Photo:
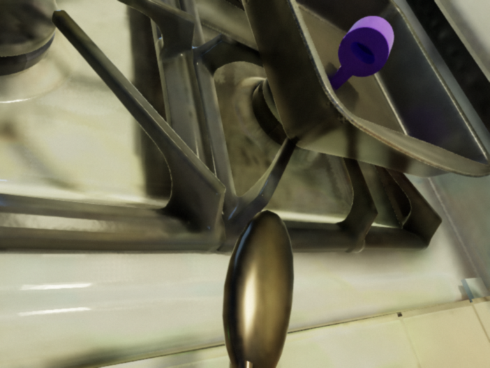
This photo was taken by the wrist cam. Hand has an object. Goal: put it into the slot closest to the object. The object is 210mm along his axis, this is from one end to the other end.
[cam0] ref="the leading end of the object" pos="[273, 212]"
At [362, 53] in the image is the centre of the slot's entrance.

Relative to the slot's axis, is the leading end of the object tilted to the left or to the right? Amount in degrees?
Left, 13 degrees

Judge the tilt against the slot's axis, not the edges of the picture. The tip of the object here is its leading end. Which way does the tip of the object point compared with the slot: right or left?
Left

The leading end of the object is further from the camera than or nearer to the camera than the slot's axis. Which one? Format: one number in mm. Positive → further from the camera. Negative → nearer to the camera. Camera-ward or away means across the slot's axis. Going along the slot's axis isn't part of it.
-0.1
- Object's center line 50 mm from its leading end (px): [248, 348]
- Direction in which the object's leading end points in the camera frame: [0.19, -0.63, 0.76]
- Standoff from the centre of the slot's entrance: 198.4 mm
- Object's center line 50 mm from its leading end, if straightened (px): [207, 331]
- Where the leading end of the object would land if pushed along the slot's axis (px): [362, 52]
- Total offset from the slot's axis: 0.4 mm
